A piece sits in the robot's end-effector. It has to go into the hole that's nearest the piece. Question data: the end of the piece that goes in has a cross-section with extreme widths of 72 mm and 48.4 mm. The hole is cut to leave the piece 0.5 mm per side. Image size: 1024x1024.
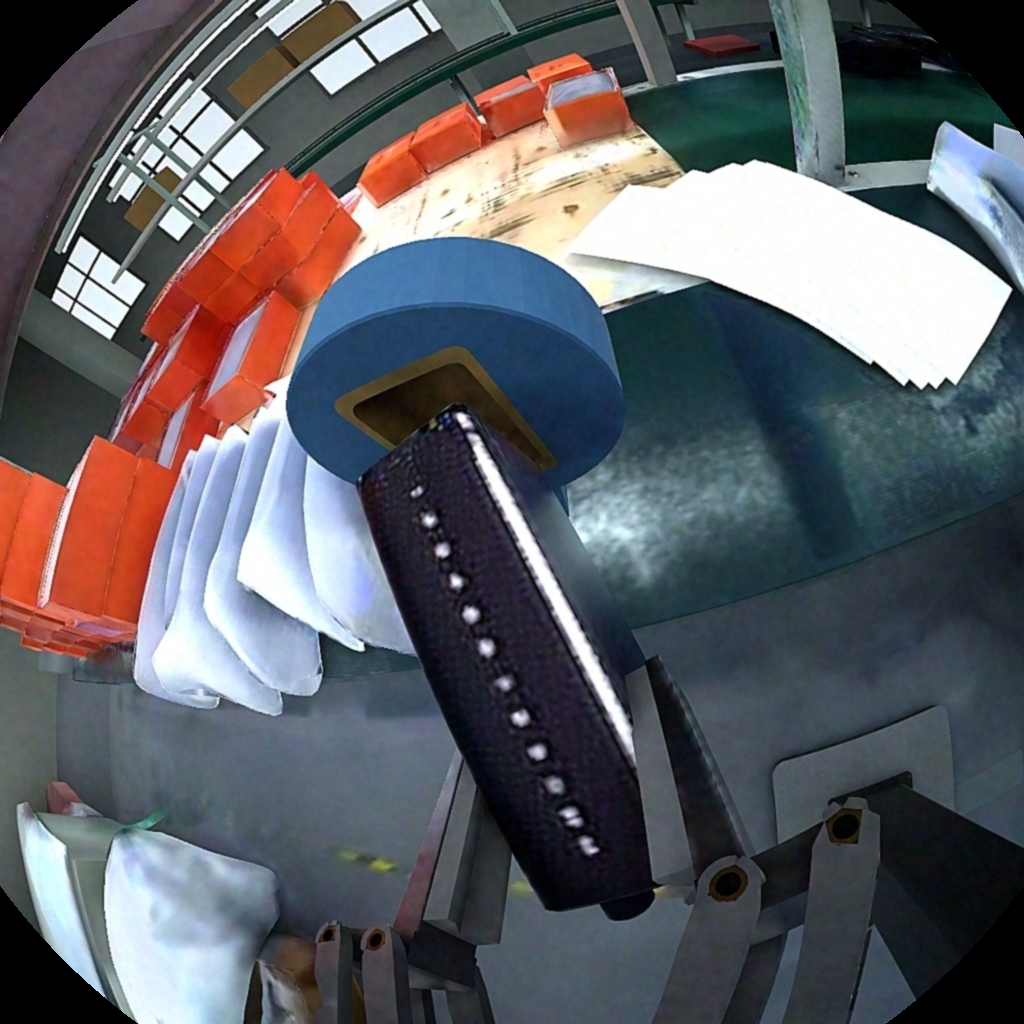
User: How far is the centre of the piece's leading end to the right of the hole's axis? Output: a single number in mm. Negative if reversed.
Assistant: 0.6
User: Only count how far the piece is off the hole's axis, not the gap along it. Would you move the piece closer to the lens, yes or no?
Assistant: Yes
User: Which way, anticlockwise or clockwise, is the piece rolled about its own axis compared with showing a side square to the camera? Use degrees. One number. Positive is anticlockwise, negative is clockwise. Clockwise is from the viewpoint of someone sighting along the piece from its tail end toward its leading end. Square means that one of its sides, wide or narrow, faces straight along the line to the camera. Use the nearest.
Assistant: 20
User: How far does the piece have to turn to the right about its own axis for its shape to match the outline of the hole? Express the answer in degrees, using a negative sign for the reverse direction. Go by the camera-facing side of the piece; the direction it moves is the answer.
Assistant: 0
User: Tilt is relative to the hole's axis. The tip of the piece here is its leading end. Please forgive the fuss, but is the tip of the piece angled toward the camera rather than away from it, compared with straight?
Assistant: No
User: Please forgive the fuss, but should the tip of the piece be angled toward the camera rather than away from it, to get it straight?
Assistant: Yes
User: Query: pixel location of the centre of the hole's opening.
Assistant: (454, 436)
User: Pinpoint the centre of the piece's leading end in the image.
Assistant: (454, 471)
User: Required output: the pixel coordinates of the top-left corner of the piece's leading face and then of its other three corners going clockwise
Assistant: (348, 482), (455, 396), (537, 464), (454, 520)
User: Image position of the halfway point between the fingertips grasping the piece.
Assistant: (567, 724)
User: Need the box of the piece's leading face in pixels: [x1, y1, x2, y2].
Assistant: [348, 396, 537, 520]
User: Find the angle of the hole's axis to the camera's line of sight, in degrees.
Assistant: 57
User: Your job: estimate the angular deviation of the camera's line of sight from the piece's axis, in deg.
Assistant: 60
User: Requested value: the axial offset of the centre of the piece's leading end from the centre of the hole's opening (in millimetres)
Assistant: 14.0
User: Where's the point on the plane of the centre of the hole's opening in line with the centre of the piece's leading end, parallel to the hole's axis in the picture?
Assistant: (455, 440)
